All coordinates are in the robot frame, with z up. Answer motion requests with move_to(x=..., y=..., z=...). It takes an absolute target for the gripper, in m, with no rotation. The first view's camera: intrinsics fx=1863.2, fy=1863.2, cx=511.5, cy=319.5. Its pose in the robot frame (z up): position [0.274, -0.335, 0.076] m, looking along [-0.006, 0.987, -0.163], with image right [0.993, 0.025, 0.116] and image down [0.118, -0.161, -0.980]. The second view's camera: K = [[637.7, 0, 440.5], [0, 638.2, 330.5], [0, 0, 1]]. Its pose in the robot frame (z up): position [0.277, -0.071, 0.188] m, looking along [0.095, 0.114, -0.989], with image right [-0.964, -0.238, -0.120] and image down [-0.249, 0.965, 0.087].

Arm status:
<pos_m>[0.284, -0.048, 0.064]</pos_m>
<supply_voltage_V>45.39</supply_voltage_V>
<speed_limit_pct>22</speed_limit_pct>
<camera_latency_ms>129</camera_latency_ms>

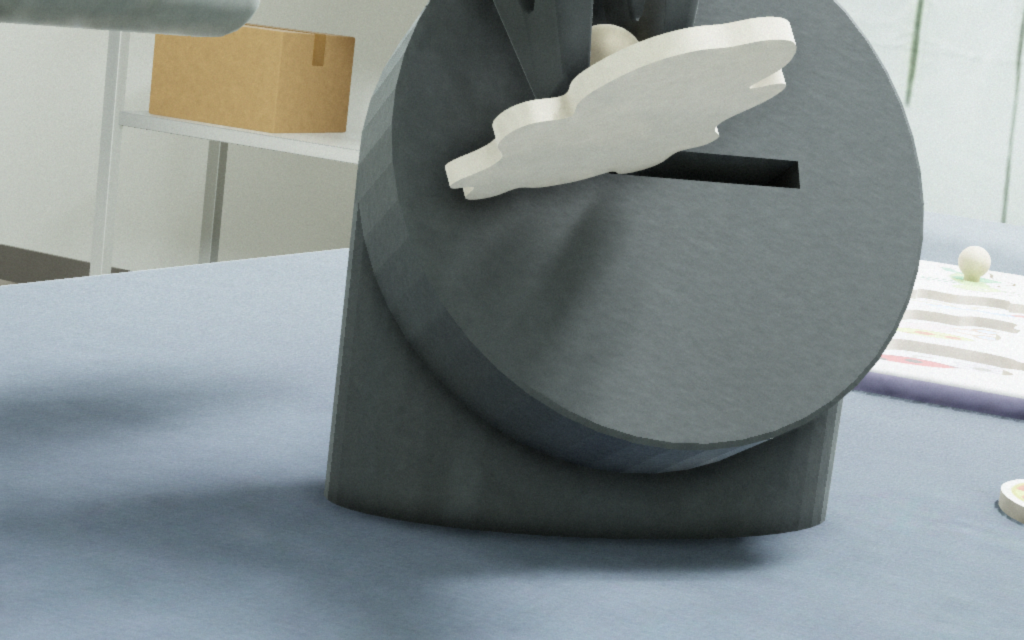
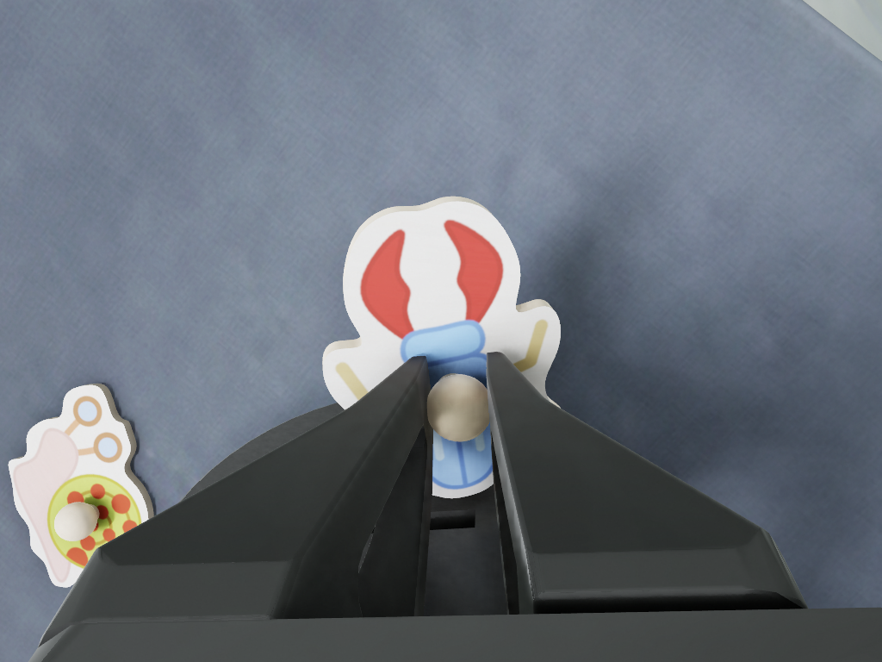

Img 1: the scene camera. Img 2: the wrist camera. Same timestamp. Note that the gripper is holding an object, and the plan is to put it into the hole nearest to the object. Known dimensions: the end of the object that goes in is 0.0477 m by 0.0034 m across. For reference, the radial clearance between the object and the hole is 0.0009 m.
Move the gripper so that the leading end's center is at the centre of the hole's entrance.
move_to(x=0.304, y=-0.036, z=0.067)
